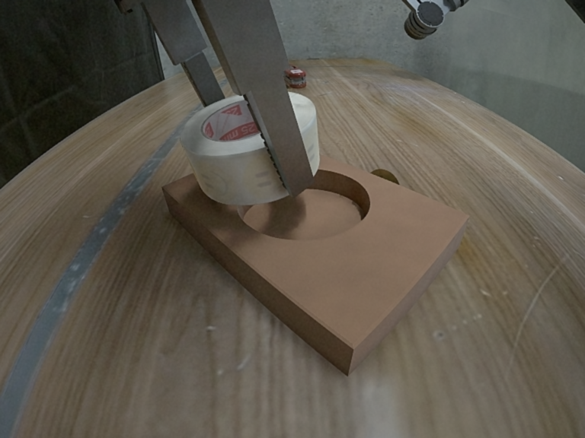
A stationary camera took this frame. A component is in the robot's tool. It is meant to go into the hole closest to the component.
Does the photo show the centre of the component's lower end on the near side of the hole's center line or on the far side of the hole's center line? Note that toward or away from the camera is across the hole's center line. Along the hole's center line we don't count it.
Far side

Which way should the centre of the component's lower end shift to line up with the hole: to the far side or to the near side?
Near side

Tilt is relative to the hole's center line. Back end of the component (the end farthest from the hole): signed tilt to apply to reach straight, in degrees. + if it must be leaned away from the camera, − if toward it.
11°

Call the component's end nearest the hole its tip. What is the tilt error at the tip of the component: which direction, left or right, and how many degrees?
Right, 6°

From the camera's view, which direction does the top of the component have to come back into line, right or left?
Right
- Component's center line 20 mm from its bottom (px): (249, 133)
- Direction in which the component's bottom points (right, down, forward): [0.13, 0.68, 0.72]
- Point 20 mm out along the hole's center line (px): (301, 163)

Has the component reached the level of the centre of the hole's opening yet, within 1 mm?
No
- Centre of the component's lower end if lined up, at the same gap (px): (302, 170)
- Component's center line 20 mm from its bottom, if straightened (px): (253, 129)
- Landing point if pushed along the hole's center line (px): (260, 190)
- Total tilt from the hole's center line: 12°
